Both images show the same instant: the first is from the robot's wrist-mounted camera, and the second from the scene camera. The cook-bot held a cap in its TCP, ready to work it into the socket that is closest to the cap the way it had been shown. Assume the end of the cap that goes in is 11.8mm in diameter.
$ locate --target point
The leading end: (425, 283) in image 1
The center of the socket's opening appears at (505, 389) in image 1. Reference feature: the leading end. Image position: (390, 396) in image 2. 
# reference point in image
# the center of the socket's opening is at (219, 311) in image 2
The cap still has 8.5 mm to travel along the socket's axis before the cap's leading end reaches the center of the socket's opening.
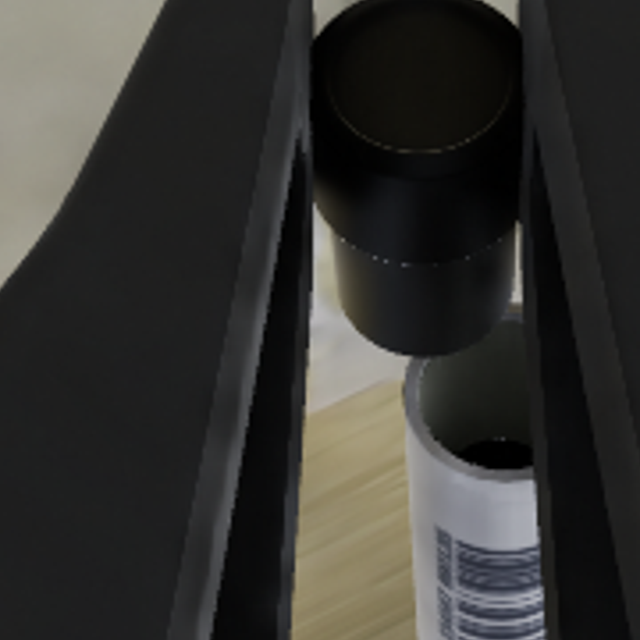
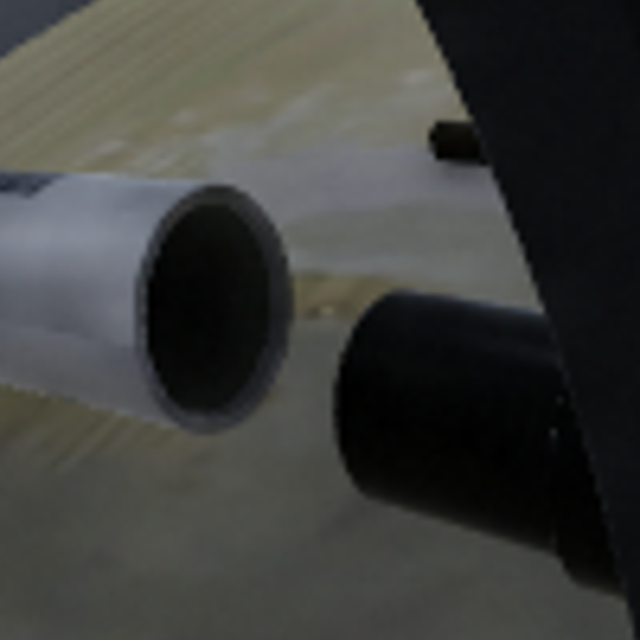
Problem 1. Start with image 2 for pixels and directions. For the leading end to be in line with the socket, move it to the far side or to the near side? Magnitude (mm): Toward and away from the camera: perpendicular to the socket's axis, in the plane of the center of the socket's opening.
near side, 5.8 mm
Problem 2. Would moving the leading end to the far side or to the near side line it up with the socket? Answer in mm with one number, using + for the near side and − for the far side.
5.8
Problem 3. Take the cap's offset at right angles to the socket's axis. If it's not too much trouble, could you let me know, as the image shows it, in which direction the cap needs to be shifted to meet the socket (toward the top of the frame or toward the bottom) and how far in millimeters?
Toward the top of the frame, 2.6 mm
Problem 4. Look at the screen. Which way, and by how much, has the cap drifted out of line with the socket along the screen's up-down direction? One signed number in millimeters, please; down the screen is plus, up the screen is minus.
+2.6 mm
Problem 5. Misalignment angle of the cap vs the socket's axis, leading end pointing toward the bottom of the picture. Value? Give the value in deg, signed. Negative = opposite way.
2
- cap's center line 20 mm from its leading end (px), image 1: (420, 113)
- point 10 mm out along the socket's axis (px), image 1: (507, 316)
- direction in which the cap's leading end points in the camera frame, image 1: [-0.02, 0.53, 0.84]
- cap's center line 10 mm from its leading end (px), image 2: (542, 431)
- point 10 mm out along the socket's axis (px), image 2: (361, 339)
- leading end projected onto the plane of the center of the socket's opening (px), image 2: (274, 368)
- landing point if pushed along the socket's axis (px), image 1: (428, 346)
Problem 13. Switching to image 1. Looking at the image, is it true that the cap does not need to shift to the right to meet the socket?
No
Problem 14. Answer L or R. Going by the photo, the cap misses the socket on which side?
L
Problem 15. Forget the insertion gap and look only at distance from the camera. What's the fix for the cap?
Move it toward the camera.
